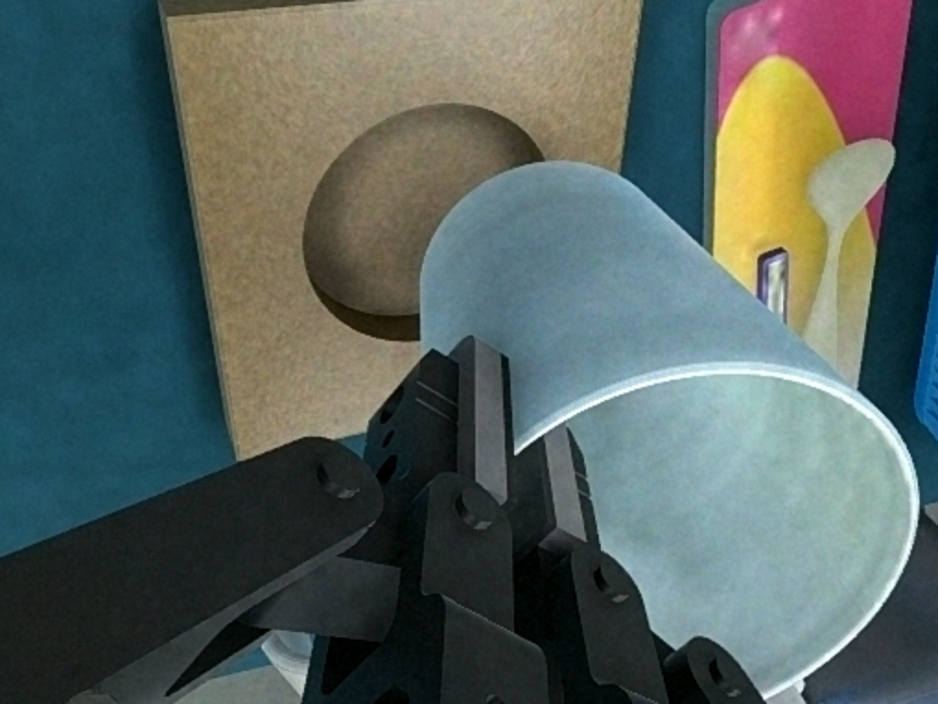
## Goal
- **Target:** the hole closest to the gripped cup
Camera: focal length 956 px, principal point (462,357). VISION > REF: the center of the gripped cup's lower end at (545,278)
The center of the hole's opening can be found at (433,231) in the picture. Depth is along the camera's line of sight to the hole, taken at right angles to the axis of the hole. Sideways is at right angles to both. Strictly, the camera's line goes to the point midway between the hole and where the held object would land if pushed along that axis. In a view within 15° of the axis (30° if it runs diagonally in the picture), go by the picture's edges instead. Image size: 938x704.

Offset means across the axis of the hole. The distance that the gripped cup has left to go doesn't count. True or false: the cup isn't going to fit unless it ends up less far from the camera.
True
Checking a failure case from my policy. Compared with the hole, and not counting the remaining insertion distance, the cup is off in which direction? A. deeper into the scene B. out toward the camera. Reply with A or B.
A
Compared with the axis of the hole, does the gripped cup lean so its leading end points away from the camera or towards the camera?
away
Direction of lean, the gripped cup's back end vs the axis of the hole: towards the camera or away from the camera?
towards
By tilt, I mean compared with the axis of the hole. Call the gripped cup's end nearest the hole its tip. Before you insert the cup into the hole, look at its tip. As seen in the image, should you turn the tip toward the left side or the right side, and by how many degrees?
The left side, 8.2 degrees
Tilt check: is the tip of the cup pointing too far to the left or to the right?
right
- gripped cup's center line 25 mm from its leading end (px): (567,329)
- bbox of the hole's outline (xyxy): [302, 103, 553, 341]
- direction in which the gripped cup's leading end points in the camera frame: [-0.13, -0.53, 0.84]
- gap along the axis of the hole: 30.4 mm
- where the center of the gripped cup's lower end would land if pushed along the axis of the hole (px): (498,222)
